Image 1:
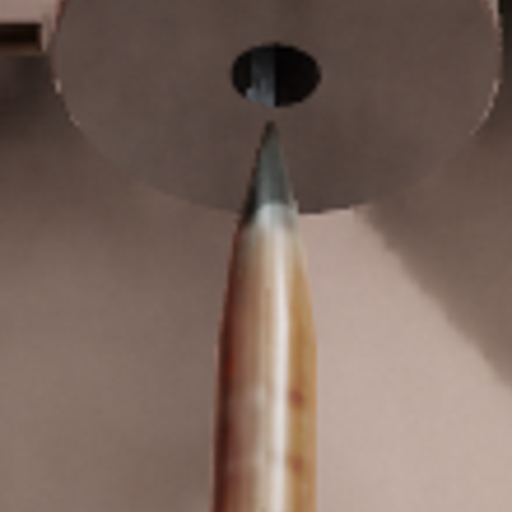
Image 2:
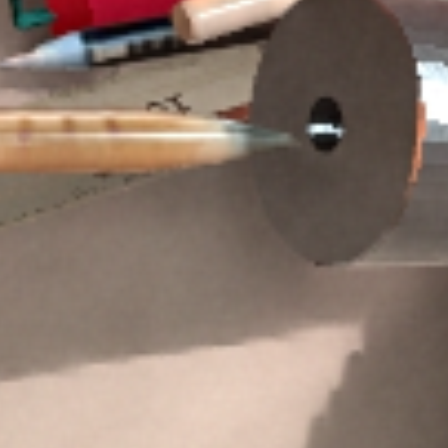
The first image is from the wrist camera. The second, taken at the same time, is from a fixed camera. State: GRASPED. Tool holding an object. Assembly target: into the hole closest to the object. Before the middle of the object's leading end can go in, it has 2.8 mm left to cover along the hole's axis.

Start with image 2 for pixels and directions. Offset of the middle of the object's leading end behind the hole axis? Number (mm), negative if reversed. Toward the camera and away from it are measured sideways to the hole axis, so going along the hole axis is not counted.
1.8
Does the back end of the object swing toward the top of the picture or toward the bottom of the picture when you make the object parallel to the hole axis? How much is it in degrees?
1 degree up
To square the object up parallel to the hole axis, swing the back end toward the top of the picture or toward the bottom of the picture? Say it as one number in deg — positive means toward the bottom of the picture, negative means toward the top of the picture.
-1
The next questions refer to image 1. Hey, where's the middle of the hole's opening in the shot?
(275,75)
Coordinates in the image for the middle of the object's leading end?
(271,126)
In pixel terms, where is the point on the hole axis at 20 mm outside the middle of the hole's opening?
(269,273)
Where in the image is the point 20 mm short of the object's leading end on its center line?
(266,331)
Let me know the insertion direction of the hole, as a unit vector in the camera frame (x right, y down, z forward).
[0.03, -0.80, 0.60]
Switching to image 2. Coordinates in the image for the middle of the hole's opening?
(325,124)
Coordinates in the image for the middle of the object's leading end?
(298,141)
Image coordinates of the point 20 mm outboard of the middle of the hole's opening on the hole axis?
(188,117)
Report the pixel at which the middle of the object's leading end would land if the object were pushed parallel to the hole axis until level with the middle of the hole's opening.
(316,142)
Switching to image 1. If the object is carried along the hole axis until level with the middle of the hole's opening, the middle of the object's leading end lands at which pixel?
(272,100)
